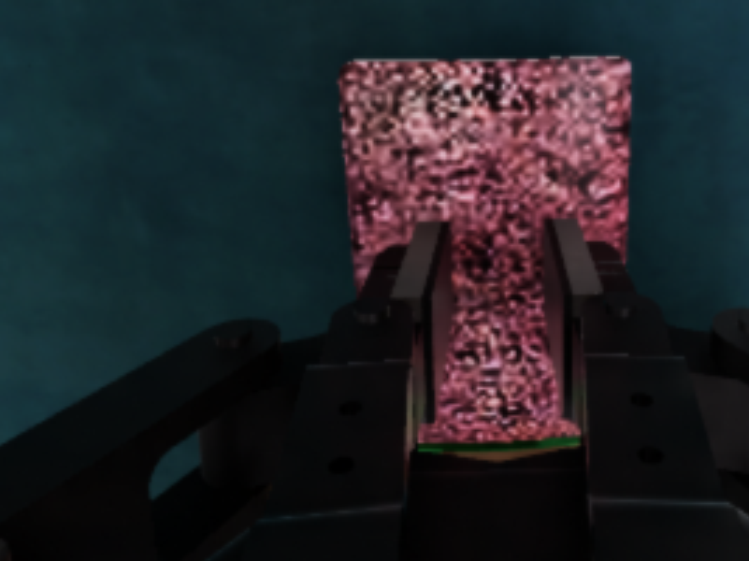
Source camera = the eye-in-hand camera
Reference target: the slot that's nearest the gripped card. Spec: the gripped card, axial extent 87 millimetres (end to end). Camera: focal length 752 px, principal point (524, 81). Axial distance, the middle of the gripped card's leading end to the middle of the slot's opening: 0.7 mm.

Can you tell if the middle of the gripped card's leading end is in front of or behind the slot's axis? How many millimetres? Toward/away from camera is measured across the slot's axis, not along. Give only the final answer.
behind, 0.6 mm
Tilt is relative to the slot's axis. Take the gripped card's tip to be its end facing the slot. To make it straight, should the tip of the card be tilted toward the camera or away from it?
The tip should be tilted 4° away from the camera.
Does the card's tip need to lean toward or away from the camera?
It needs to lean away from the camera.
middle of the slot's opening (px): (492, 442)
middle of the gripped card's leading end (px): (494, 438)
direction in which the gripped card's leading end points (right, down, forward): [0.01, 0.96, 0.27]
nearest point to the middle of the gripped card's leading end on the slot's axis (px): (492, 440)
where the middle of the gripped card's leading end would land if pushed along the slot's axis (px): (494, 440)
